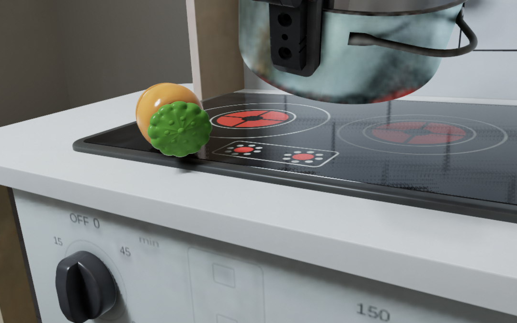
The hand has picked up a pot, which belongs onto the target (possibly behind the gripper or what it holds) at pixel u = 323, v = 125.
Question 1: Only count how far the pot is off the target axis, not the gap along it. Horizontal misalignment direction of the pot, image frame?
right
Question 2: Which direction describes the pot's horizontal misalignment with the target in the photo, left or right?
Right
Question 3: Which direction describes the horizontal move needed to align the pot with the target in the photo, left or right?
Left
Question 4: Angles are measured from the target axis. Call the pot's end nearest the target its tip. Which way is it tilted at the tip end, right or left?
left
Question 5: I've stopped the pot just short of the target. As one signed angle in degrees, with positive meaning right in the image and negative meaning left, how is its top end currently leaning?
8°
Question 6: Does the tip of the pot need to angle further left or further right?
Further right
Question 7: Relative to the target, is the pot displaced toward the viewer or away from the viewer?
Toward the viewer
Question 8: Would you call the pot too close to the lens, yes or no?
Yes
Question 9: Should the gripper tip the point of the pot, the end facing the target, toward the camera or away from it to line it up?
Toward the camera
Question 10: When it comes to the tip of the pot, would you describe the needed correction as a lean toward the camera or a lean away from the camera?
Toward
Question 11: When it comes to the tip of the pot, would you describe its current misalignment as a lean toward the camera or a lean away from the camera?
Away
